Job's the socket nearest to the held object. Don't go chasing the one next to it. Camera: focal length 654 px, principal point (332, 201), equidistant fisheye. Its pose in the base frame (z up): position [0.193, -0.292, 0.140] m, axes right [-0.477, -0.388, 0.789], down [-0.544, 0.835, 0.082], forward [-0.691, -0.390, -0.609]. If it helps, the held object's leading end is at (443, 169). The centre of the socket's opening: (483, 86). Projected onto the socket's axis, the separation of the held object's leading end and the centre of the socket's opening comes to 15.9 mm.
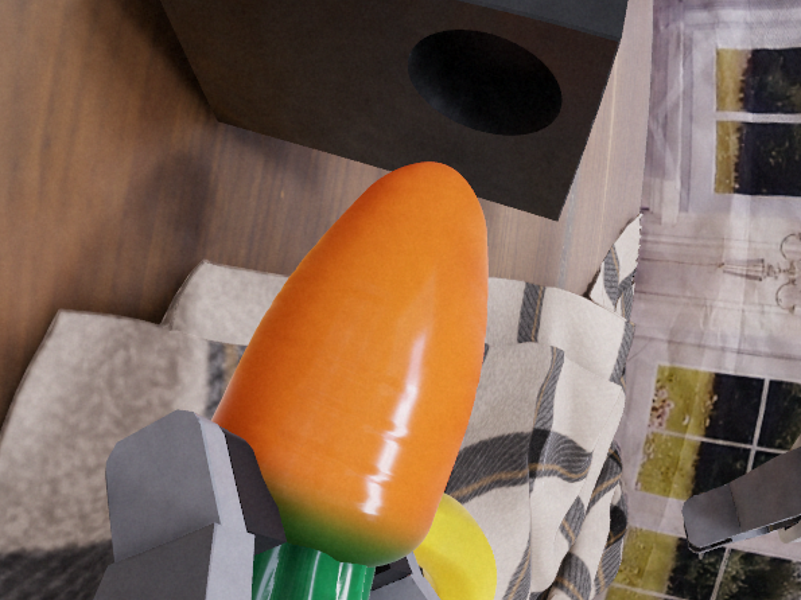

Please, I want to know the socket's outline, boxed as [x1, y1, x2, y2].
[407, 29, 561, 135]

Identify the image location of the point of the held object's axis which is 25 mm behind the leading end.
(398, 284)

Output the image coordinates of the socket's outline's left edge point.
(408, 59)

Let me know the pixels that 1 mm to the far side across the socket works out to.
3.1

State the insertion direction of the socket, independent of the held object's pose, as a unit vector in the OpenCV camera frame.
[0.39, -0.84, 0.39]

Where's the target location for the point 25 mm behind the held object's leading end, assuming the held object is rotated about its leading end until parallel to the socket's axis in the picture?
(397, 284)

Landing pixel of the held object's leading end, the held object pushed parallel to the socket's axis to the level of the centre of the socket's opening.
(467, 105)

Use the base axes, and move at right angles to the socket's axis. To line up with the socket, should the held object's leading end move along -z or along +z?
+z

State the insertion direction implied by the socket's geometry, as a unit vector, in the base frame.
[0.00, -1.00, 0.00]

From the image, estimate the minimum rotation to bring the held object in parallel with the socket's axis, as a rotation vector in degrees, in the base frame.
[0, 0, 0]

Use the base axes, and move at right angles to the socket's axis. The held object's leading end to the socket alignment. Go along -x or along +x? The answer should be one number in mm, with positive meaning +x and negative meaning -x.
5.8

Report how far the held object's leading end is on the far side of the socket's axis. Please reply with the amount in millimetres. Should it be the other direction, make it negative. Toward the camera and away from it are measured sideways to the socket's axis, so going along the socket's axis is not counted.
7.9

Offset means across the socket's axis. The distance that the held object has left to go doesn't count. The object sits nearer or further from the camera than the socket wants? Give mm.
Further, 7.9 mm.

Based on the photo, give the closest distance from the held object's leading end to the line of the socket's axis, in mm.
8.1

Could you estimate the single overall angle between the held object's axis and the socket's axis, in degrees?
0.5
